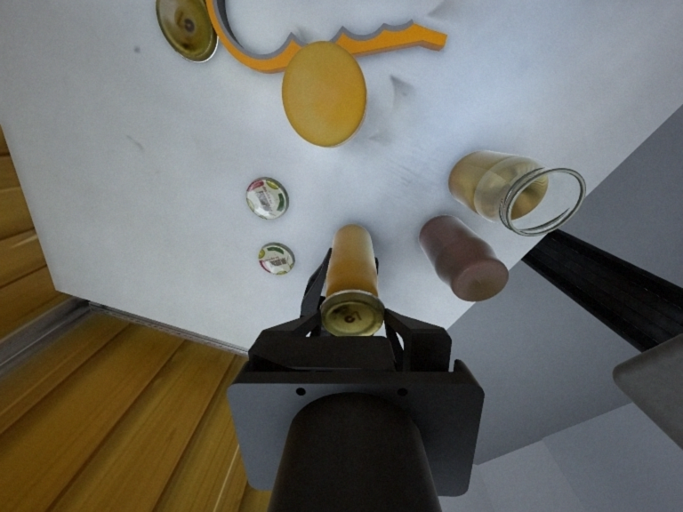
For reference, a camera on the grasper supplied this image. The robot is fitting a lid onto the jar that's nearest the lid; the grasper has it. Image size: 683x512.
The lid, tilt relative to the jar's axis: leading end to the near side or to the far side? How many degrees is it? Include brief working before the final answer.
Leading end at (352, 312)
10 mm back along its center line: (352, 321)
If it were straight, that would be at (352, 320)
The difference has a component of 0.6 px to the far side
At about 0.82 px/mm, that's 0.6 / 0.82 = 0.7 mm
Its tail end leans asin(0.7 / 10) = 4° that way, so its leading end points to the near side
Answer: Near side, 4°
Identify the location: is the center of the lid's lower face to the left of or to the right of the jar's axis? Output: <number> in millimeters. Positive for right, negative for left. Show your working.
Leading end at (352, 312), jar at (351, 302)
Gap along the axis ≈ 15.3 mm
Pushed straight on, it lands at (352, 300)
Its miss has a component of 0.5 px right
Scale that way ≈ 1.04 px/mm
Offset = 0.5 / 1.04 = 0.5 mm
Answer: 0.5
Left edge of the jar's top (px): (326, 302)
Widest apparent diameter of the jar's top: 50 px
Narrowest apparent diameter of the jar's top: 37 px
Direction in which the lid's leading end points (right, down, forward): [0.03, -0.57, 0.82]
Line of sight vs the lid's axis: 49°
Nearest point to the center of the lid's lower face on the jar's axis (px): (351, 314)
